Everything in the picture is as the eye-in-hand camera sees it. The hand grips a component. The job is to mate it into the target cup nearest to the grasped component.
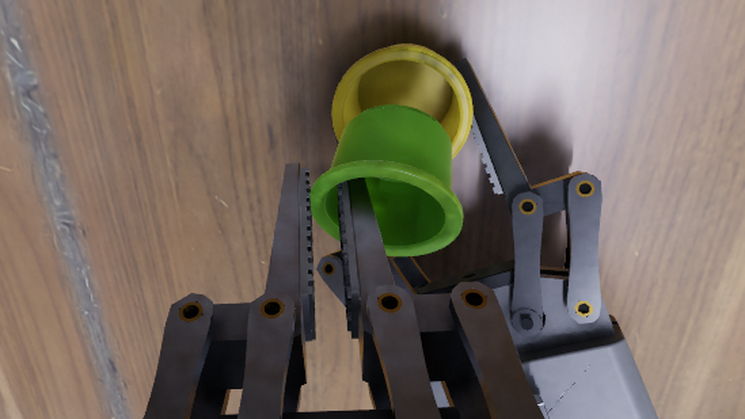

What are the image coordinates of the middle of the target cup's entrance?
[399, 117]
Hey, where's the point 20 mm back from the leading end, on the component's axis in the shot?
[388, 183]
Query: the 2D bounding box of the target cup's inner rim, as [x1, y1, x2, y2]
[343, 60, 460, 169]
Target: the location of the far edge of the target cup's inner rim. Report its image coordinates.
[390, 168]
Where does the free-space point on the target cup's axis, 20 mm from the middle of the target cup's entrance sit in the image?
[396, 135]
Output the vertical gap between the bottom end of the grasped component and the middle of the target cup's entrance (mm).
19.8
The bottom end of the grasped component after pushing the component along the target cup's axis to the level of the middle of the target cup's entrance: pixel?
[399, 121]
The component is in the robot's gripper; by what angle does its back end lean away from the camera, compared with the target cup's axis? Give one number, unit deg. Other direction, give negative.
25.8
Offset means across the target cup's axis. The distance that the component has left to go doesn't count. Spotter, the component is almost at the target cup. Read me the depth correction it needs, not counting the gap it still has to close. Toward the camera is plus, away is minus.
+1.8 mm
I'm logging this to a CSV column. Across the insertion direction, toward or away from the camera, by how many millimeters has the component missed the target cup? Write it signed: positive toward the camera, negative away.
-1.8
